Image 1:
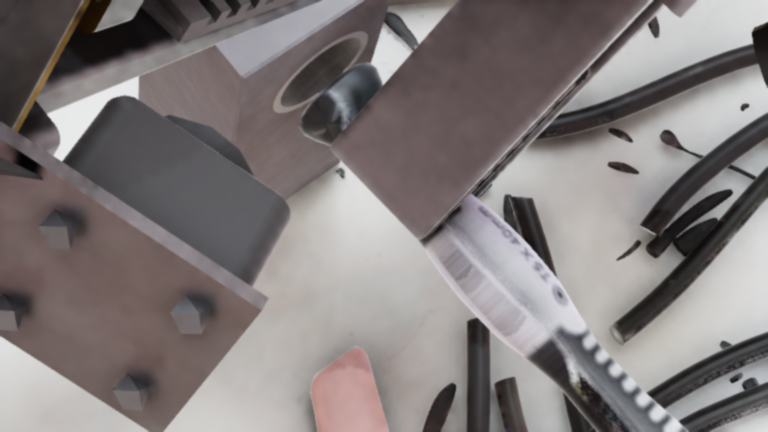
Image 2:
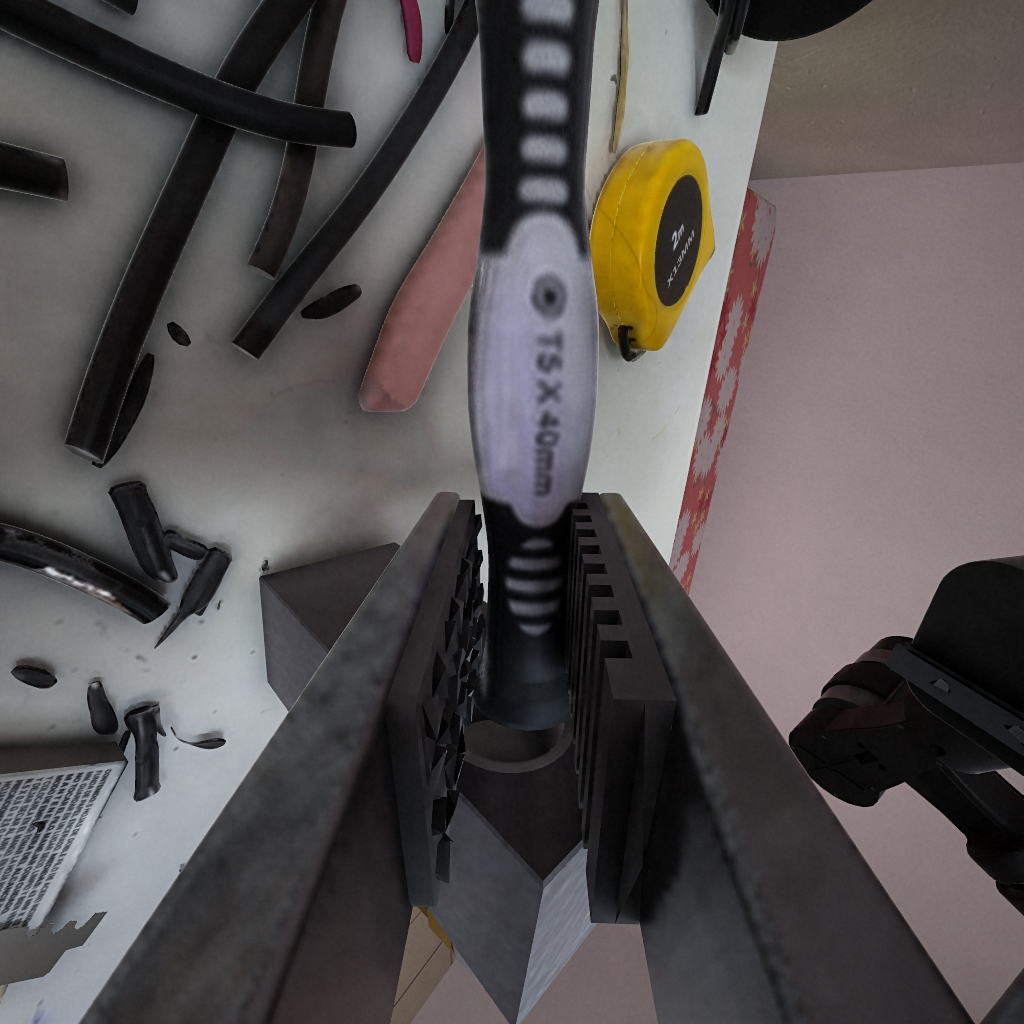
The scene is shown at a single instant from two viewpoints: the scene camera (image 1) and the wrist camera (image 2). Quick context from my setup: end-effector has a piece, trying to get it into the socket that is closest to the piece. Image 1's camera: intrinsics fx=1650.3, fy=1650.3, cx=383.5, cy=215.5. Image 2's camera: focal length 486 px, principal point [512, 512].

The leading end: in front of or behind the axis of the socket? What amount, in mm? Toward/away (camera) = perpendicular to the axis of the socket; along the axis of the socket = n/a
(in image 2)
0.1 mm in front
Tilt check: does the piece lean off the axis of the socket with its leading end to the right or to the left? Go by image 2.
right
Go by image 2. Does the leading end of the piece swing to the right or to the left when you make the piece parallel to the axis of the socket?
left
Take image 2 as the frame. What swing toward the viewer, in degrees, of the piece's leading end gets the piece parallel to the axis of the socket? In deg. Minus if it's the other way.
1.1
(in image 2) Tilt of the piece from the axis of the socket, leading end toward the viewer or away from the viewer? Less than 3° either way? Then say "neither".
neither
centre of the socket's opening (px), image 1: [320, 72]
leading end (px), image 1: [330, 90]
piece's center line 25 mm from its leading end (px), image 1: [420, 188]
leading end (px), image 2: [528, 693]
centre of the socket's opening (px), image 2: [505, 712]
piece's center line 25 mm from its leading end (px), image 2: [530, 549]
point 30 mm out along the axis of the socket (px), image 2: [527, 544]
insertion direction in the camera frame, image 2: [-0.11, 0.93, 0.35]
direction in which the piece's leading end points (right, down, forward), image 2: [0.00, 0.93, 0.36]
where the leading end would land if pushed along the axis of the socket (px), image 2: [524, 716]
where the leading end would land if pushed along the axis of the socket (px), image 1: [314, 71]
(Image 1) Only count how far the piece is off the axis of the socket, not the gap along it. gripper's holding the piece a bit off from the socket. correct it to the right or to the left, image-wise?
to the right
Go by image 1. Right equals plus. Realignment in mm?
0.8 mm
